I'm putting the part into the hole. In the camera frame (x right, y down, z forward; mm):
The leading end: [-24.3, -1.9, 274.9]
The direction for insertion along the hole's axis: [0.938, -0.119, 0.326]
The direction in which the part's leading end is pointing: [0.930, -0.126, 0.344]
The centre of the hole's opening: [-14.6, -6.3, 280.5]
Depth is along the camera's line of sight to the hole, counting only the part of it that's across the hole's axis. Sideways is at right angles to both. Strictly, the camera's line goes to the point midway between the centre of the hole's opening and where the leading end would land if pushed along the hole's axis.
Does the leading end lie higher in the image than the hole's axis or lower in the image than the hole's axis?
lower
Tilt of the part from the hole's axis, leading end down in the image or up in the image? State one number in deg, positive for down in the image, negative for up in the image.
0
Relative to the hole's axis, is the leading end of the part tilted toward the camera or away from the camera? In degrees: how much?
1° away
